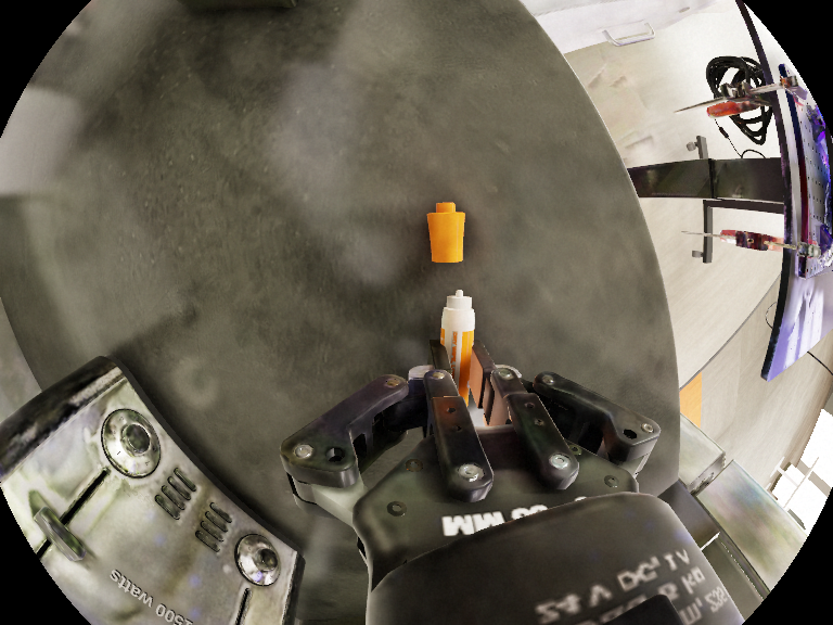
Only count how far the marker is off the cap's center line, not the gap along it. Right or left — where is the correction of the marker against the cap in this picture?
Left
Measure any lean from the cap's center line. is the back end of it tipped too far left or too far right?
left
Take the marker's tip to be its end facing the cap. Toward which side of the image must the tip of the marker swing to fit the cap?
Left
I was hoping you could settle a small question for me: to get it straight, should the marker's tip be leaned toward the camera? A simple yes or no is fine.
Yes
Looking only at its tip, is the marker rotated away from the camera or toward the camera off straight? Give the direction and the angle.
Away from the camera, 9°
